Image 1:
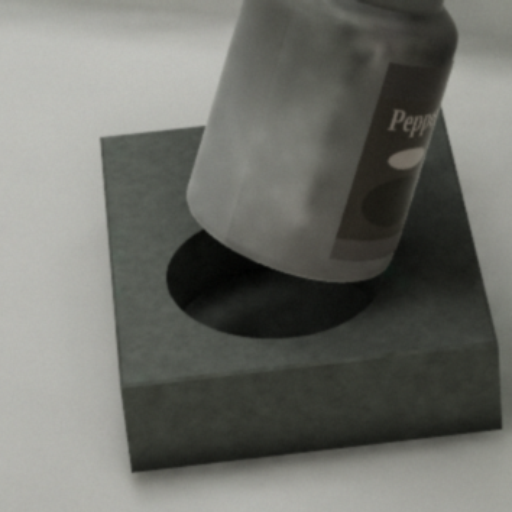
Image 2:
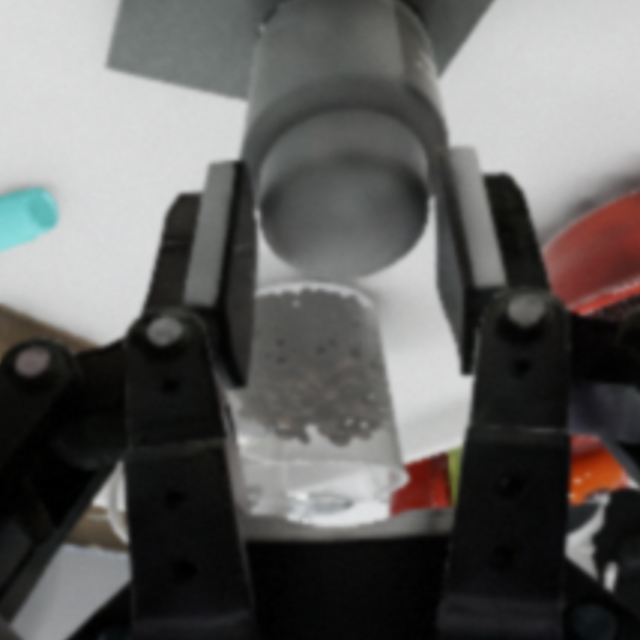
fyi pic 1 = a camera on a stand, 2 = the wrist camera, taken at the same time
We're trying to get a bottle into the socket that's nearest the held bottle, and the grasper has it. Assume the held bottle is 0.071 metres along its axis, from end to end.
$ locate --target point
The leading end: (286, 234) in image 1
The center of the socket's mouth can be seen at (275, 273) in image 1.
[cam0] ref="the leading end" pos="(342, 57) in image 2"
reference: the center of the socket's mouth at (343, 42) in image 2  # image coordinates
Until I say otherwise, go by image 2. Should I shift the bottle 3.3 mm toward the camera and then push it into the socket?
No. That move goes the wrong way. Tilt the bottle's tail end 24° away from the camera, pivoting on its leading end. Shift the bottle 3.3 mm away from the camera. Then slide it straight in.
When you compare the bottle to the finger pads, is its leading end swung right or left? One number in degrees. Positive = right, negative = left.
0
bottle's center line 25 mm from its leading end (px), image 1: (322, 121)
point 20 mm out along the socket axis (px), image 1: (267, 190)
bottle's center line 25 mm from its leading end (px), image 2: (343, 101)
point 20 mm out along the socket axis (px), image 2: (346, 102)
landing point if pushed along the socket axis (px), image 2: (341, 34)
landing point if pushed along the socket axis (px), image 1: (289, 266)
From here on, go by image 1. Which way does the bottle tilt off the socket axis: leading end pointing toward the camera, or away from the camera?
toward
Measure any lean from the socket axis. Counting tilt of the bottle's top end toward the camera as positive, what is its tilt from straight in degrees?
-11°
